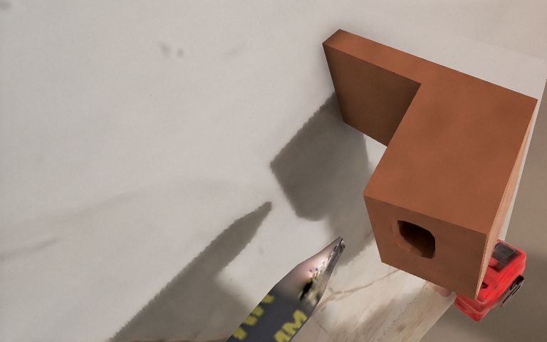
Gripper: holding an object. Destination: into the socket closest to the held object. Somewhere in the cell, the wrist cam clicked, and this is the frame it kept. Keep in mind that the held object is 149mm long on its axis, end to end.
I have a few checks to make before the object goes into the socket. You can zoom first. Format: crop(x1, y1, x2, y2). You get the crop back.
crop(260, 92, 510, 342)
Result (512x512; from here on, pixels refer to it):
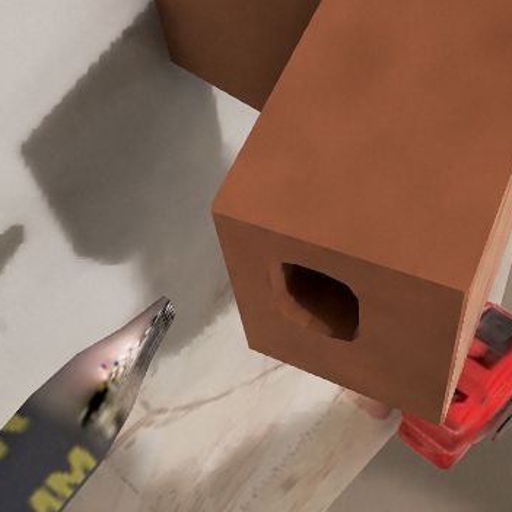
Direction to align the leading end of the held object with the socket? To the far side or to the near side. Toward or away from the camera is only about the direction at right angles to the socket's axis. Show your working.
Leading end at (169, 305), socket at (314, 302)
Gap along the axis ≈ 4.1 mm
Pushed straight in, it lands at (184, 277)
Its miss has a component of 35.2 px to the far side
Scale that way ≈ 3.38 px/mm
Offset = 35.2 / 3.38 = 10.4 mm
Answer: near side
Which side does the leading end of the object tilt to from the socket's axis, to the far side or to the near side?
near side
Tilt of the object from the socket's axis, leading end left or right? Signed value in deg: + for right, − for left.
11
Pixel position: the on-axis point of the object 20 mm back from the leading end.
(58, 437)
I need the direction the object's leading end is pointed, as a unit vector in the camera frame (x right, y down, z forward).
[0.67, -0.69, 0.26]
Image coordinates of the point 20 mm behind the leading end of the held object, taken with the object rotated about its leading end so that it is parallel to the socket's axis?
(87, 458)
